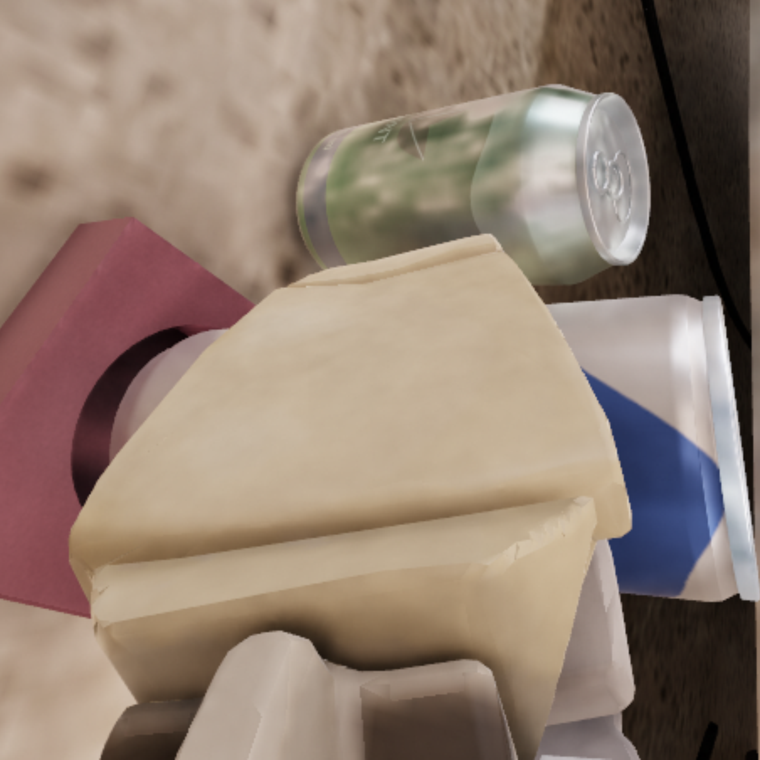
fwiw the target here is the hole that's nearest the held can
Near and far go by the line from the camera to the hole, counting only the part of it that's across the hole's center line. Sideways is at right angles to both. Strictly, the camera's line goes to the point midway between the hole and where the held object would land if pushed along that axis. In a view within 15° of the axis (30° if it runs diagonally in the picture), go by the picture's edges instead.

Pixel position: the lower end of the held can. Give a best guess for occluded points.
(187, 433)
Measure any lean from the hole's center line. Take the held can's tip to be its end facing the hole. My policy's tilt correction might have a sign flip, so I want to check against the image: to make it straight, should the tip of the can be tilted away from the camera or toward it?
The tip should be tilted away from the camera.
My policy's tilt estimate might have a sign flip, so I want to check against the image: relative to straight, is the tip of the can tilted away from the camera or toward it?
The tip is tilted toward the camera.
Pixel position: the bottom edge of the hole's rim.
(141, 546)
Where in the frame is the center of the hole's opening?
(184, 431)
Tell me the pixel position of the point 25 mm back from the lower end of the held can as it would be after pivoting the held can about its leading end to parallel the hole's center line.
(245, 447)
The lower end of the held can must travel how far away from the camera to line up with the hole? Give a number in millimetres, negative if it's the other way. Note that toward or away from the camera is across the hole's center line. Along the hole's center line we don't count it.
2.4
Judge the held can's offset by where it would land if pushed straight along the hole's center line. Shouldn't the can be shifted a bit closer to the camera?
No
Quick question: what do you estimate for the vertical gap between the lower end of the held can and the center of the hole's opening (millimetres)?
5.4
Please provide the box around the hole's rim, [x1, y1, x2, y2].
[71, 324, 270, 547]
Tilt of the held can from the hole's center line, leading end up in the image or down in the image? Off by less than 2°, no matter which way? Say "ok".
Down
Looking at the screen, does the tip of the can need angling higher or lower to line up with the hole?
Higher
